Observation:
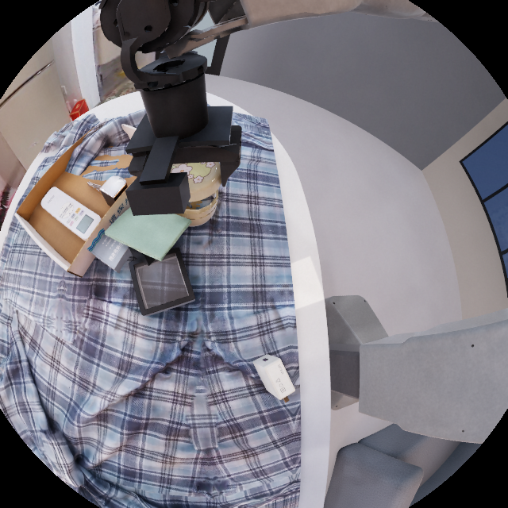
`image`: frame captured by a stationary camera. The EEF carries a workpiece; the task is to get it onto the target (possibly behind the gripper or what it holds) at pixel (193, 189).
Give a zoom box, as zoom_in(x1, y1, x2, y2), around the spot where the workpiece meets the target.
zoom_in(170, 150, 270, 250)
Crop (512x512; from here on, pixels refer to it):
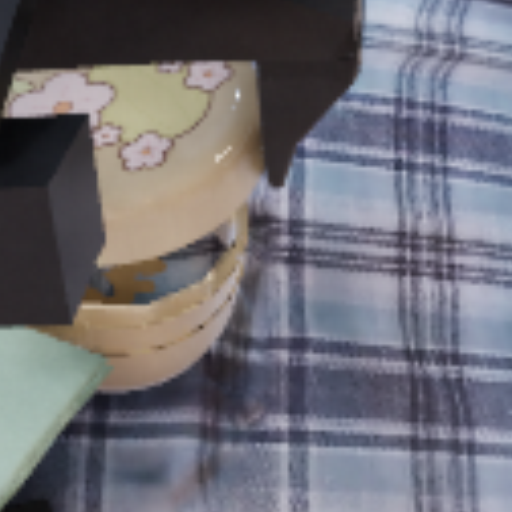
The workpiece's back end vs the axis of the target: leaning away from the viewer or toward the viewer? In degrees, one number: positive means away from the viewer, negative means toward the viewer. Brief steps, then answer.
Lower end at (124, 154)
20 mm back along its center line: (111, 98)
If it were straight, that would be at (128, 103)
The difference has a component of 5.3 px away from the viewer
At about 2.94 px/mm, that's 5.3 / 2.94 = 1.8 mm
Its back end leans asin(1.8 / 20) = 5° that way, so its lower end points toward the viewer
So: 5
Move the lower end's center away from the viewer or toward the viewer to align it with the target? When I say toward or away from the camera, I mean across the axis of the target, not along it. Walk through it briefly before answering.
Lower end at (124, 154), target at (118, 203)
Gap along the axis ≈ 13.0 mm
Pushed straight on, it lands at (122, 185)
Its miss has a component of 18.1 px away from the viewer
Scale that way ≈ 2.92 px/mm
Offset = 18.1 / 2.92 = 6.2 mm
So: Toward
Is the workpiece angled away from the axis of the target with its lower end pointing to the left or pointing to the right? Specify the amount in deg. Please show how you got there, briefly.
Lower end at (124, 154)
20 mm back along its center line: (111, 98)
If it were straight, that would be at (128, 103)
The difference has a component of 17.6 px to the left
At about 4.06 px/mm, that's 17.6 / 4.06 = 4.3 mm
Its back end leans asin(4.3 / 20) = 12° that way, so its lower end points to the right
So: 12 degrees right
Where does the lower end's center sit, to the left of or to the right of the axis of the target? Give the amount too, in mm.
0.7 mm right
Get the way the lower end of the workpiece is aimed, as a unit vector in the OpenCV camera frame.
[-0.06, 0.41, 0.91]
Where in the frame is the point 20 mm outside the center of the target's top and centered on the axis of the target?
(121, 155)
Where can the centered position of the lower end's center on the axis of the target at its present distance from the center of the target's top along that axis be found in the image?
(120, 173)
